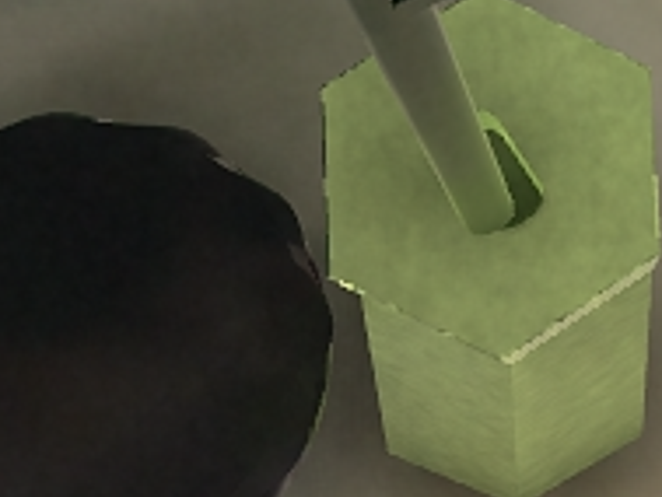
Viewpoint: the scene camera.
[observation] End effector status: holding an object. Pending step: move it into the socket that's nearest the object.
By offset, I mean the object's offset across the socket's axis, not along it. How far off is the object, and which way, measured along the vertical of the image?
1 mm toward the bottom
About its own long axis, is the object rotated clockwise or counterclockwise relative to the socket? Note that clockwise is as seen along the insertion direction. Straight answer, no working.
Clockwise
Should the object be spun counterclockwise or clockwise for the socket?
Counterclockwise
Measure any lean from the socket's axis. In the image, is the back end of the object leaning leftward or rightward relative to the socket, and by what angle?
Leftward, 2.5°
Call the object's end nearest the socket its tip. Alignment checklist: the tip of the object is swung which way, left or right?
right
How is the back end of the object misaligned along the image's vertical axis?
Tilted up
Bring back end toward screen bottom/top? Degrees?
Toward screen bottom, 6.1°
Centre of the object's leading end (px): [473, 186]
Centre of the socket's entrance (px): [491, 170]
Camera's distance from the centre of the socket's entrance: 20.9 cm
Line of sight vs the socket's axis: 5.4 deg
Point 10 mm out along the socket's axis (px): [486, 159]
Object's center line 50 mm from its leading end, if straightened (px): [437, 122]
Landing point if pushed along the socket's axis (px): [473, 186]
